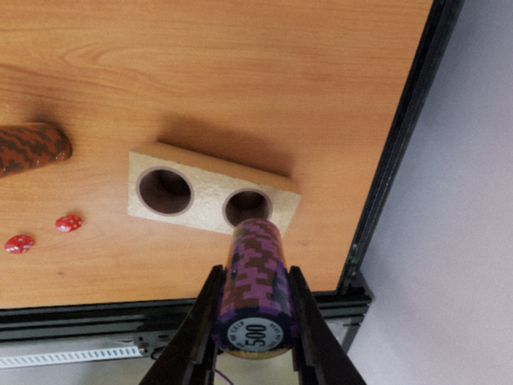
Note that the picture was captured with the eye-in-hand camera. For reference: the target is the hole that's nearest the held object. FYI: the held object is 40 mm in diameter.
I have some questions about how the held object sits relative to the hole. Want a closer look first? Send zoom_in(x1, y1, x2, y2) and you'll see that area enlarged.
zoom_in(130, 130, 380, 380)
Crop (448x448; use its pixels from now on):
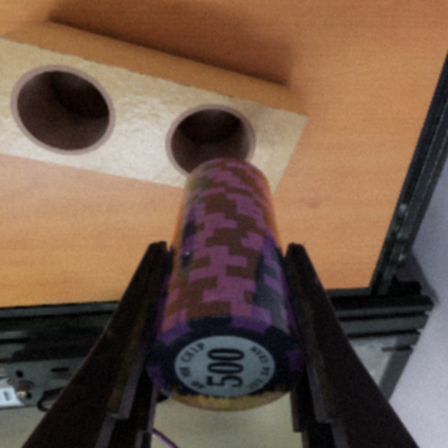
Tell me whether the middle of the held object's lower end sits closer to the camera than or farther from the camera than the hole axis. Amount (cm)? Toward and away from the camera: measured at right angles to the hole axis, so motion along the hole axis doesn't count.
Farther, 0.5 cm
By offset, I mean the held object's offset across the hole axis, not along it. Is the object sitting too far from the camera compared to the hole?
Yes
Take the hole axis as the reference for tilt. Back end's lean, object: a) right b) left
b
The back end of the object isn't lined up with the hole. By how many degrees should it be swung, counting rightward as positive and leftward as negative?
+5°
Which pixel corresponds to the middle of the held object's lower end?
(226, 195)
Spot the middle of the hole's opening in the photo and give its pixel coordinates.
(211, 145)
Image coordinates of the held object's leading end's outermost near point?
(223, 157)
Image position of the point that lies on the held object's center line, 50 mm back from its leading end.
(225, 298)
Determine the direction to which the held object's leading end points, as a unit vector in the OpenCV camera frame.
[0.01, -0.39, 0.92]
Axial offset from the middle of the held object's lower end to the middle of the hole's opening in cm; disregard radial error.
3.7 cm
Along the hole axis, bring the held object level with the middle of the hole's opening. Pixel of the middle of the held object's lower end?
(221, 152)
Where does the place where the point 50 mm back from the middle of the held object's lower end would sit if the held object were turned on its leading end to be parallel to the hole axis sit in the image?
(240, 301)
